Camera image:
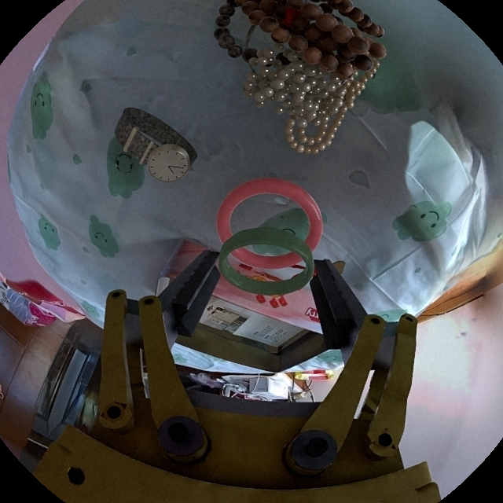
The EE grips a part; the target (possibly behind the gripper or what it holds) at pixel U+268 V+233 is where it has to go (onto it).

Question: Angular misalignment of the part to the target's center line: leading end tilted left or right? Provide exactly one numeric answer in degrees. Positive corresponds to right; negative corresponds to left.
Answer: 1
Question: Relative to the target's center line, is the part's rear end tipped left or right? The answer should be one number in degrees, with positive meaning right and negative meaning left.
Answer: -1
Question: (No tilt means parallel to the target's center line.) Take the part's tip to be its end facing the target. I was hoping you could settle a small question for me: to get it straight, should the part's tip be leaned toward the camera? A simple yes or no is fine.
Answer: No
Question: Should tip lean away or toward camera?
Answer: away
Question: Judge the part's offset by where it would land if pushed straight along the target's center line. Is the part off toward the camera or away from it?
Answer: away
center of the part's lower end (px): (266, 259)
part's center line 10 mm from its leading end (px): (265, 270)
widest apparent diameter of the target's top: 104 px
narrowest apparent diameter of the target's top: 85 px
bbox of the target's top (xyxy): [217, 184, 321, 269]
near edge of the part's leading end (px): (269, 226)
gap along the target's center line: 18.4 mm
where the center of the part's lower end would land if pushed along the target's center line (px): (268, 243)
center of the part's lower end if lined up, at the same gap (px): (267, 248)
